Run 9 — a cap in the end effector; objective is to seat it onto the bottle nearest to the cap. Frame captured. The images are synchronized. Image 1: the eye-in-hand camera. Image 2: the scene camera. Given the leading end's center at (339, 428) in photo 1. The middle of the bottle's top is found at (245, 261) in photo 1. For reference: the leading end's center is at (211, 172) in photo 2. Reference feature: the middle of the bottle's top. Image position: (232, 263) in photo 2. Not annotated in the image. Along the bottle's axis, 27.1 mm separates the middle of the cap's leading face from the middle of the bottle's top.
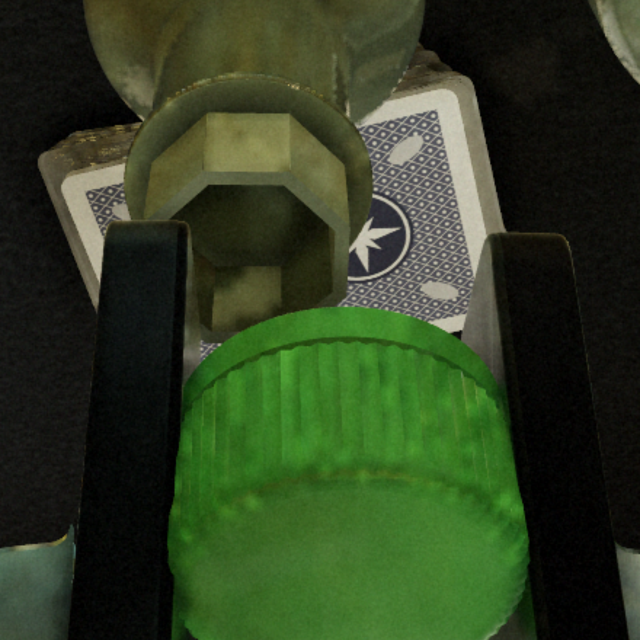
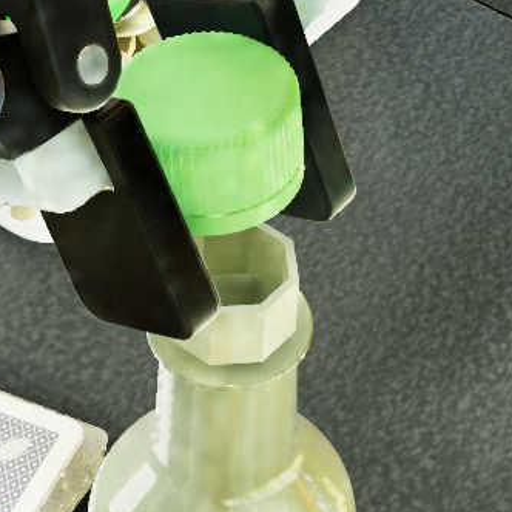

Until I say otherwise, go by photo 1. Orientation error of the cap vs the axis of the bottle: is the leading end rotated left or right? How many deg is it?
0°

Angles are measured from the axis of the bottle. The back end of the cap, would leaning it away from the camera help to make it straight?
No

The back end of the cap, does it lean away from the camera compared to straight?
Yes

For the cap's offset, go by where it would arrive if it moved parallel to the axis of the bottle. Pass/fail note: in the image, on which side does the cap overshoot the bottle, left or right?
Right

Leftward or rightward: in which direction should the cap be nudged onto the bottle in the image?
Leftward

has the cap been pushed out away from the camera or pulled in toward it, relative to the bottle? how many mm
pulled in toward the camera, 1.7 mm

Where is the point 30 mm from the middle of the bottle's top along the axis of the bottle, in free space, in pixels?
(238, 470)

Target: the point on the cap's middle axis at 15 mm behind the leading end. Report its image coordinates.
(347, 583)

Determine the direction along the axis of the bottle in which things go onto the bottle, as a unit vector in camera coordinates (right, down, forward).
[-0.02, -0.55, 0.83]

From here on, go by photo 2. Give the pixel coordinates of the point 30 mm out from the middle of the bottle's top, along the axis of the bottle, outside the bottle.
(237, 122)

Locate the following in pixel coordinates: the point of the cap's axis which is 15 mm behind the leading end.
(203, 89)

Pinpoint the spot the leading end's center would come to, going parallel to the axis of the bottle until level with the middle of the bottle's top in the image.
(208, 299)

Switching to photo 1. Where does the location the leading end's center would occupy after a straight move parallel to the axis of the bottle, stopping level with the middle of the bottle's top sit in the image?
(327, 245)

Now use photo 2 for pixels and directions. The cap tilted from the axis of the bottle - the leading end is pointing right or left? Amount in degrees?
Right, 5°

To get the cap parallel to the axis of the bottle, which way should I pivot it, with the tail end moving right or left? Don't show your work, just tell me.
Right

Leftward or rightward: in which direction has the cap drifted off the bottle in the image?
Leftward

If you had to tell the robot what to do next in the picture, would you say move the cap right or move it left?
I'd say move it right.
